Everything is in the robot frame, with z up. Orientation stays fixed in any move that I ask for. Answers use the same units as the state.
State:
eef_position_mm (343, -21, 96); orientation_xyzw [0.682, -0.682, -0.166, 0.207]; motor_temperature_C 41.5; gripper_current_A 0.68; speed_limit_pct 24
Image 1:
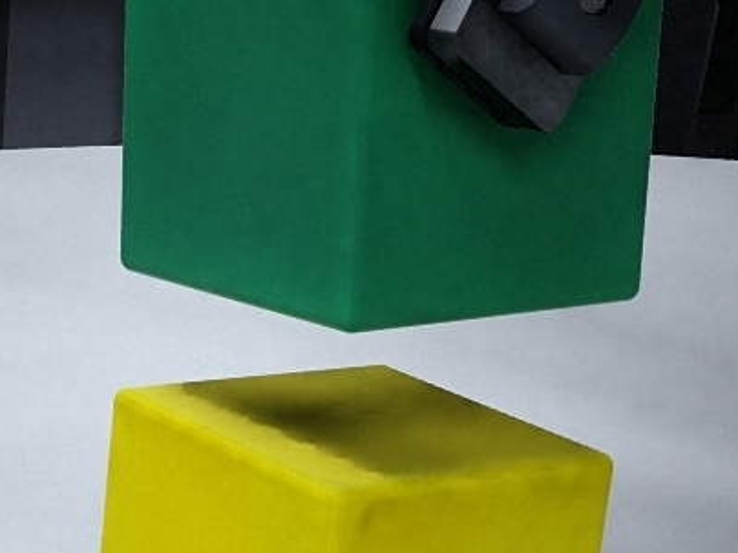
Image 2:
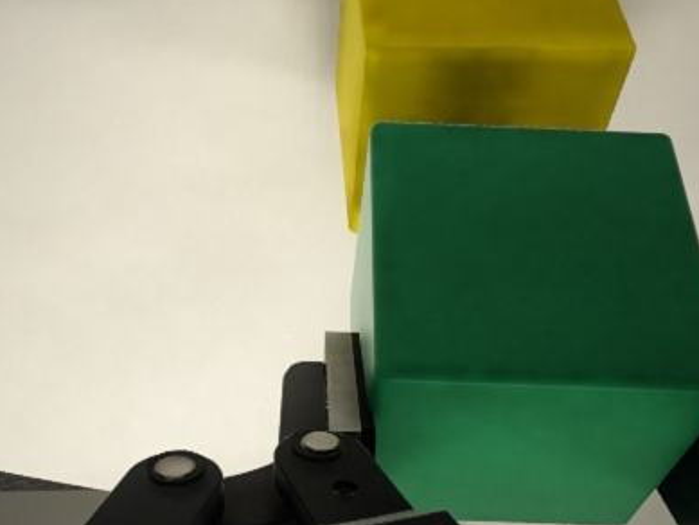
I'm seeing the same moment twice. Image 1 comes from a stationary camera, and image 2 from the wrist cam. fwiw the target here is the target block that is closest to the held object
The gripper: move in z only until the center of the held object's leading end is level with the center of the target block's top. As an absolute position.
(343, -21, 78)
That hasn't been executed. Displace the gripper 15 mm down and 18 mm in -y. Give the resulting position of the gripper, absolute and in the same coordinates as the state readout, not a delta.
(343, -39, 81)
